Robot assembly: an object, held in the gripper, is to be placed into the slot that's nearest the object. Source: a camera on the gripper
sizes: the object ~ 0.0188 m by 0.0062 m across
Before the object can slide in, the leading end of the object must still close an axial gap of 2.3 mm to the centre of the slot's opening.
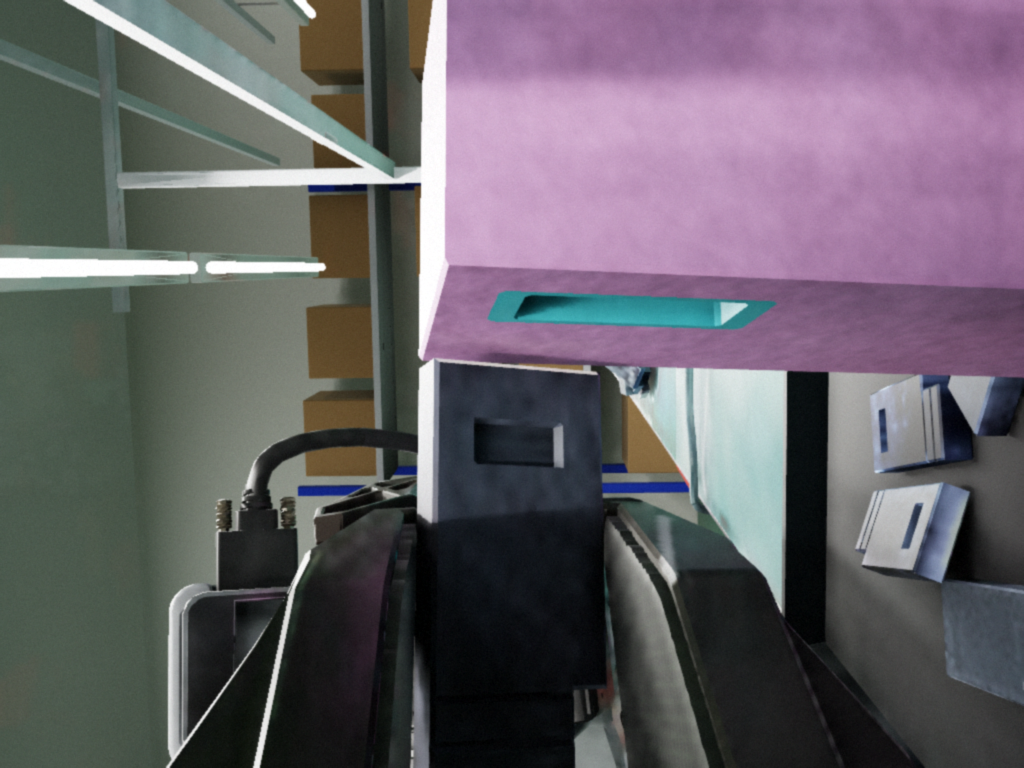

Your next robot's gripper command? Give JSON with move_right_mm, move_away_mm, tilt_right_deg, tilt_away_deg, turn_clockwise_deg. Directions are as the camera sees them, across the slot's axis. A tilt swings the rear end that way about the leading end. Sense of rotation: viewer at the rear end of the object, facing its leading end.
{"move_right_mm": 11.9, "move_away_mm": -14.2, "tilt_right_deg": 0, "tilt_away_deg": 0, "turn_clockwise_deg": -13}
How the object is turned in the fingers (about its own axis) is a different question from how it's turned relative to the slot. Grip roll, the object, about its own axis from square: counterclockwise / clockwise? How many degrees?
clockwise, 18.3 deg
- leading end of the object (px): (510, 370)
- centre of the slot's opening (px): (628, 311)
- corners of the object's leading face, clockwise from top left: (417, 369), (435, 357), (601, 371), (577, 382)
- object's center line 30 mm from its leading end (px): (511, 659)
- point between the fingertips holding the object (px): (514, 532)
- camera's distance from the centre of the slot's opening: 9.5 cm
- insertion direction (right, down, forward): [-0.01, -0.98, 0.20]
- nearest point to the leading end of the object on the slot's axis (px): (629, 335)
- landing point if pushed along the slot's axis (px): (510, 350)
